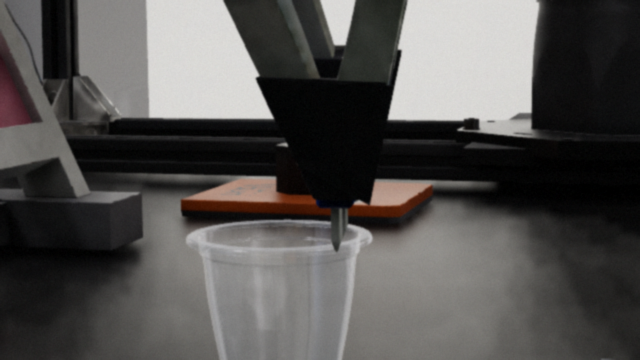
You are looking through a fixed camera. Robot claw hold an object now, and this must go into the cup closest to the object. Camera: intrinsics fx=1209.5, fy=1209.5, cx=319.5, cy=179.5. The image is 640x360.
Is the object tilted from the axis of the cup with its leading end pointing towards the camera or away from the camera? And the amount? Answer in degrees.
away, 4°
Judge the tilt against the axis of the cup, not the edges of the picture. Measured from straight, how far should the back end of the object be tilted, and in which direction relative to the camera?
4°, away from the camera
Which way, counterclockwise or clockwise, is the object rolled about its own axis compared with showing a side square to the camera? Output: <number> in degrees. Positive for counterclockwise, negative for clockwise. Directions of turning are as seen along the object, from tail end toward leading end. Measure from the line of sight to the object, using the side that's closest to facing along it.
-6
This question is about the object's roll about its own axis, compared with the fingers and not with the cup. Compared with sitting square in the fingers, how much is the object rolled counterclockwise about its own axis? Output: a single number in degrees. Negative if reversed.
0
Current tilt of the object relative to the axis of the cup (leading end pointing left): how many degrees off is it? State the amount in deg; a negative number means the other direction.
-1
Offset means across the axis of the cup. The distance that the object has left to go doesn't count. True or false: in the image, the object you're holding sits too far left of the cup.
False
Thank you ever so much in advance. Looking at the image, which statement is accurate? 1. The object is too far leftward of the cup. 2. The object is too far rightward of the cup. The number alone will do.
2
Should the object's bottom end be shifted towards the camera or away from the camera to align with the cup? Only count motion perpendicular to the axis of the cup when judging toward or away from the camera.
away
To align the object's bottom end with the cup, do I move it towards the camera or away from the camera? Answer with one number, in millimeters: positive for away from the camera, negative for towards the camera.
18.4
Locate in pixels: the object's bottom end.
[339, 243]
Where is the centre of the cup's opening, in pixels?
[279, 233]
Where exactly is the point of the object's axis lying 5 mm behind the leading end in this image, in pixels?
[339, 221]
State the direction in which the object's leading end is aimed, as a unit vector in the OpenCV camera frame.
[0.02, 0.98, 0.19]
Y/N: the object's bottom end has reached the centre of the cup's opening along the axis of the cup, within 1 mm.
yes
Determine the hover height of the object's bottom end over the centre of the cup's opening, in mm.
0.6 mm
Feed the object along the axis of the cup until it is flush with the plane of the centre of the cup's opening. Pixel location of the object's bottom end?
[339, 246]
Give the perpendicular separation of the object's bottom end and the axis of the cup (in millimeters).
23.0 mm
